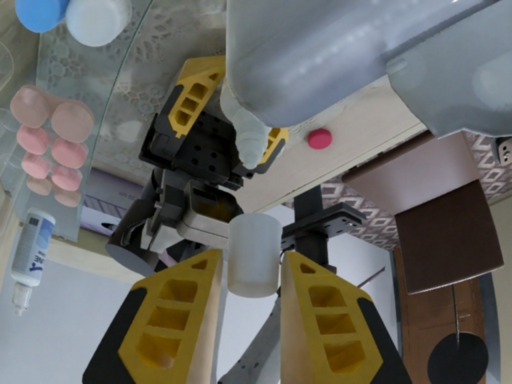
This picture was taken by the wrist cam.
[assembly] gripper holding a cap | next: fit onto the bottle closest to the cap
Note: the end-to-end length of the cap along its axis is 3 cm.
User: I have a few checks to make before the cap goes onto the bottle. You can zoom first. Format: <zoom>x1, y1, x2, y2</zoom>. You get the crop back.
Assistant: <zoom>180, 130, 350, 300</zoom>
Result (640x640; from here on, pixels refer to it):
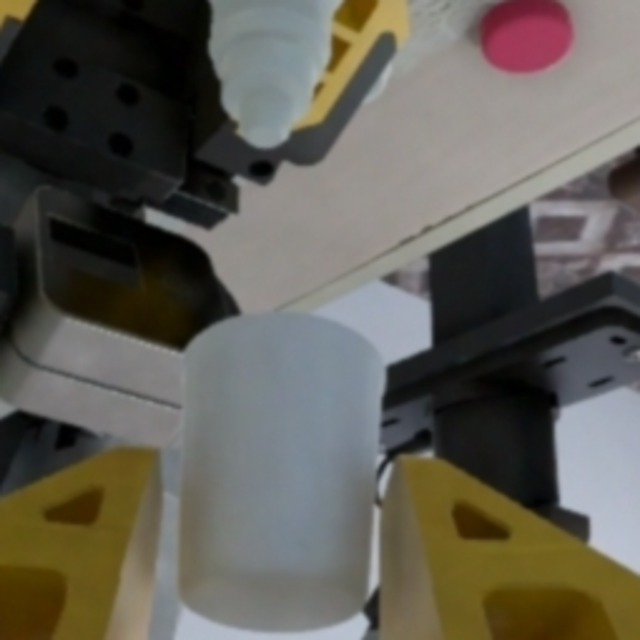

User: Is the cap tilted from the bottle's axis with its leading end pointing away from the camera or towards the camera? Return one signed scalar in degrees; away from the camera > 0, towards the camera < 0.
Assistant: 12

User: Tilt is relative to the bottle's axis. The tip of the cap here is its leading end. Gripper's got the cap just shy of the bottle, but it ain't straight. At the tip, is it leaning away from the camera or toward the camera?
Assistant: Away

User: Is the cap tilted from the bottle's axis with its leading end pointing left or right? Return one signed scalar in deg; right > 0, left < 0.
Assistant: 1
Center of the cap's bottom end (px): (283, 370)
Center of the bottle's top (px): (264, 138)
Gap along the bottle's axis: 34 mm
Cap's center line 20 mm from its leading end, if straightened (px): (277, 532)
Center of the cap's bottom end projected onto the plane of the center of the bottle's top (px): (290, 141)
